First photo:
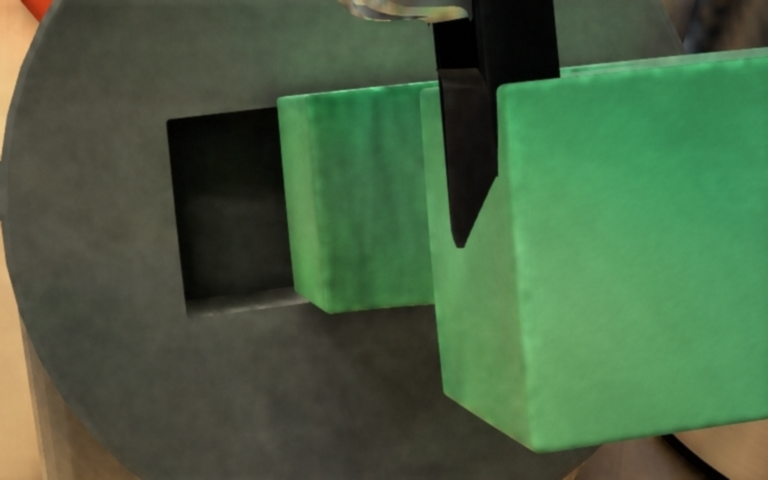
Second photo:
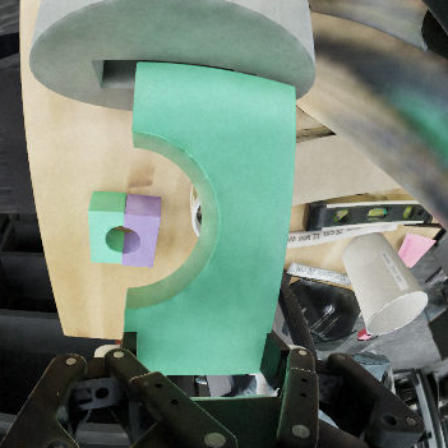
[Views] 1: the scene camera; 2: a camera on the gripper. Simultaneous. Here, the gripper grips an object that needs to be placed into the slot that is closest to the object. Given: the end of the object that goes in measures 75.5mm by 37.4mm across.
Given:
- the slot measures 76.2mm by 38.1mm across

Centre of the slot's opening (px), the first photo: (372, 194)
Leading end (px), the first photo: (474, 173)
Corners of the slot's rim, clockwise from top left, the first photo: (163, 117), (551, 75), (569, 267), (187, 319)
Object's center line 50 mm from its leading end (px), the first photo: (556, 184)
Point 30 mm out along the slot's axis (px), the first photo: (409, 204)
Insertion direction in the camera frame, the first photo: [-0.22, -0.09, 0.97]
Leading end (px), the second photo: (211, 83)
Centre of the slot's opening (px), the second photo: (171, 77)
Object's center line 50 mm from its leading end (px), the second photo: (207, 173)
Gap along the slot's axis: 1.5 mm
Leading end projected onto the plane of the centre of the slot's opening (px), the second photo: (211, 80)
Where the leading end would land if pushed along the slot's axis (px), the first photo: (472, 173)
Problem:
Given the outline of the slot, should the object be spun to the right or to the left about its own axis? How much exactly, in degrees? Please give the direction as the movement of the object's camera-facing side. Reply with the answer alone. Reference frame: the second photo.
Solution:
0°
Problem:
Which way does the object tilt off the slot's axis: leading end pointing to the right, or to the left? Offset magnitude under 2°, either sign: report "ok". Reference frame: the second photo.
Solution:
ok
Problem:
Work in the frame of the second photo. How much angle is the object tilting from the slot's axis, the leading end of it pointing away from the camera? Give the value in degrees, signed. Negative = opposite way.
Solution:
+1
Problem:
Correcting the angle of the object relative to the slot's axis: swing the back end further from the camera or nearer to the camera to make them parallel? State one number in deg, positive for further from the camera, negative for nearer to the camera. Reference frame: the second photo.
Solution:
+1
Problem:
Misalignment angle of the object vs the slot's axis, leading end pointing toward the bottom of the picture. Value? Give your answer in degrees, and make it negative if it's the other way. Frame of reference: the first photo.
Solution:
+1
